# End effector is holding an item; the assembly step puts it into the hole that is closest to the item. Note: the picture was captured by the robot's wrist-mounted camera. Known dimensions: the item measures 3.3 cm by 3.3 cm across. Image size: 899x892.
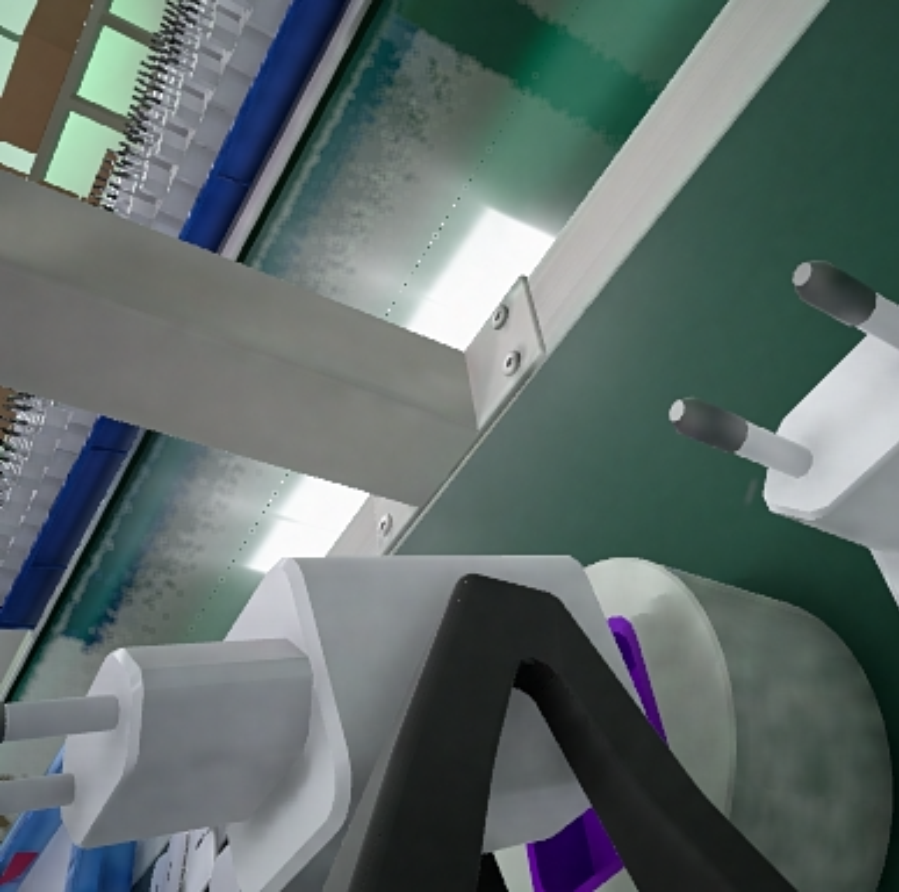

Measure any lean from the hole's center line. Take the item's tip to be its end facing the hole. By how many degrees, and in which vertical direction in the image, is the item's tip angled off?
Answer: 14° up

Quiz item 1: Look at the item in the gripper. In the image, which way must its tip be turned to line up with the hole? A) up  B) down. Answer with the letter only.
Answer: B

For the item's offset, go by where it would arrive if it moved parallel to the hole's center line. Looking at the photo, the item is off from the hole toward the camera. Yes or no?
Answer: Yes

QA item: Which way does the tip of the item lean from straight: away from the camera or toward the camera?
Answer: The tip leans 5° away from the camera.

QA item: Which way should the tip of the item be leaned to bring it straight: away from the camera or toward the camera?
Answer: The tip should be leaned 5° toward the camera.

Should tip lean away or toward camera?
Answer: toward

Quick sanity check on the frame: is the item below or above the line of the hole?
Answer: Above

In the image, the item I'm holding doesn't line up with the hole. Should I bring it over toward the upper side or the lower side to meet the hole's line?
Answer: lower

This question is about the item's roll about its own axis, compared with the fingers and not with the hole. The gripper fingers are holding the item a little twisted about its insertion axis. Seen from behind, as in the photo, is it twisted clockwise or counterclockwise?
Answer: Clockwise

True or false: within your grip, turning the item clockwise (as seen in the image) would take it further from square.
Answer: True

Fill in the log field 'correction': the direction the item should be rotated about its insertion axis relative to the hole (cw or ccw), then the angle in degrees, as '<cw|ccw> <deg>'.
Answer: ccw 4
